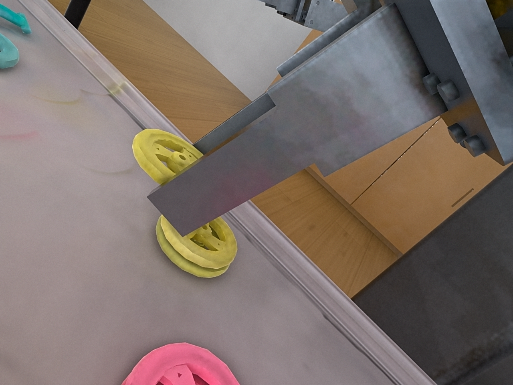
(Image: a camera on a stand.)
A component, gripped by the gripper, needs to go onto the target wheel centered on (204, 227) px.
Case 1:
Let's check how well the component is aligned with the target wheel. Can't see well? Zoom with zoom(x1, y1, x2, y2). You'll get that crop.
zoom(0, 80, 280, 360)
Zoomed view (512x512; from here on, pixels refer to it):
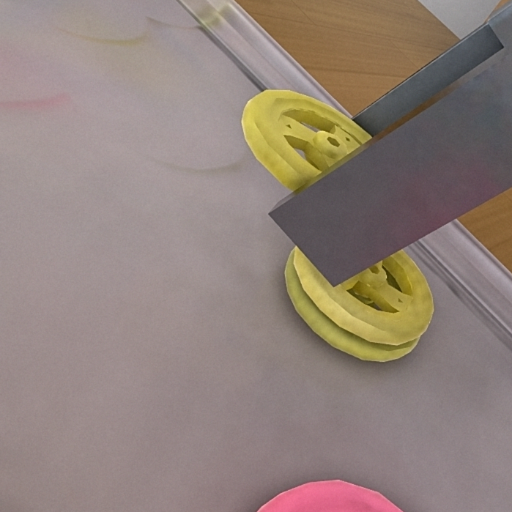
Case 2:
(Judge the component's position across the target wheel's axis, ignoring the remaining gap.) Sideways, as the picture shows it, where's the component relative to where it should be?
Too far left
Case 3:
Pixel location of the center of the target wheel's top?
(373, 269)
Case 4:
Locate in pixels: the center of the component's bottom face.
(318, 162)
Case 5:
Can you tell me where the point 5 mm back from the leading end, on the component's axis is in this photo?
(333, 141)
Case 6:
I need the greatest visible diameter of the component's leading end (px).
174
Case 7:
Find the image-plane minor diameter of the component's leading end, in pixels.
78
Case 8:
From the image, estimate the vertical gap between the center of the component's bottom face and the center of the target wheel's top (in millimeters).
12
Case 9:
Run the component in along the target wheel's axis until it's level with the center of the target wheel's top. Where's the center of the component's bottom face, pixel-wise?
(283, 211)
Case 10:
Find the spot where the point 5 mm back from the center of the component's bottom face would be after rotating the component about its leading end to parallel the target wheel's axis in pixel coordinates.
(333, 141)
